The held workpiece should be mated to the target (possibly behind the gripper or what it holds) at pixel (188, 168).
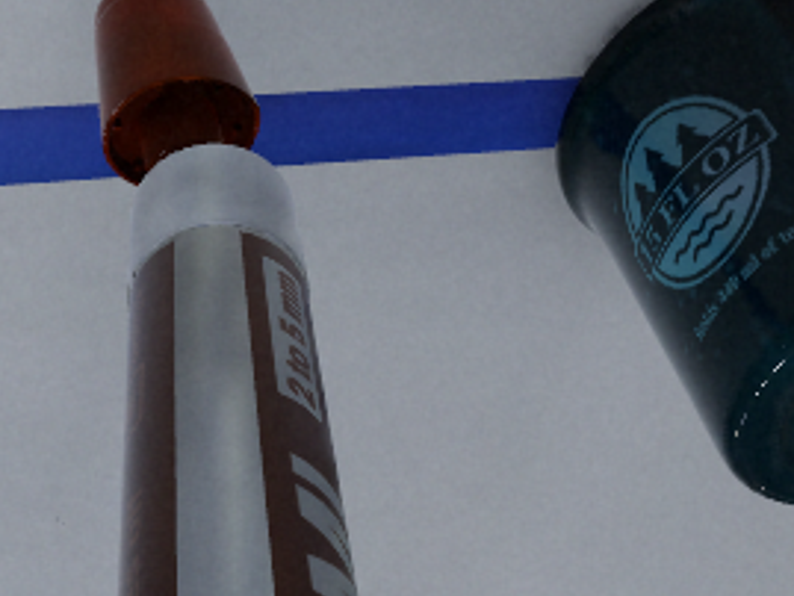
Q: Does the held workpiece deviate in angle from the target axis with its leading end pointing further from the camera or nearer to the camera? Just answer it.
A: Further
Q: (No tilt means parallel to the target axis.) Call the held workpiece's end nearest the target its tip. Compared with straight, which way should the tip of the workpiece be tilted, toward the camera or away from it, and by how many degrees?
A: Toward the camera, 17°
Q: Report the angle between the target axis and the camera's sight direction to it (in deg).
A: 45
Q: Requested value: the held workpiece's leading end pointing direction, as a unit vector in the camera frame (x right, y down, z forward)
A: [-0.07, -0.47, 0.88]
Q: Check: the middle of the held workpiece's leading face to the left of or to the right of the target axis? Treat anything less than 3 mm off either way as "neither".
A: neither
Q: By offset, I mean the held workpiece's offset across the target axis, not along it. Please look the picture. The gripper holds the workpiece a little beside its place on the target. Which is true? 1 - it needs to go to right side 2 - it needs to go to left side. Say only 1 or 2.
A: 2
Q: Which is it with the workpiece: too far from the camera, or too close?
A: Too close to the camera, 1.7 mm.
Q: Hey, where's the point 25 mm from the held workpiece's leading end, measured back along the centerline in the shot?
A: [221, 352]
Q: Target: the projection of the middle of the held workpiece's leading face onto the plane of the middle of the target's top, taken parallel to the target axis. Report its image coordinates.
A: [197, 155]
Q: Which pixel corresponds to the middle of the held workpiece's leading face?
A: [213, 215]
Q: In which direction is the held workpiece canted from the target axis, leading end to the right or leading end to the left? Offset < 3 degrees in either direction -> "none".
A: Right
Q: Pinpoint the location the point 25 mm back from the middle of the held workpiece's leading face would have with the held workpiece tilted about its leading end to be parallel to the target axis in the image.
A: [261, 401]
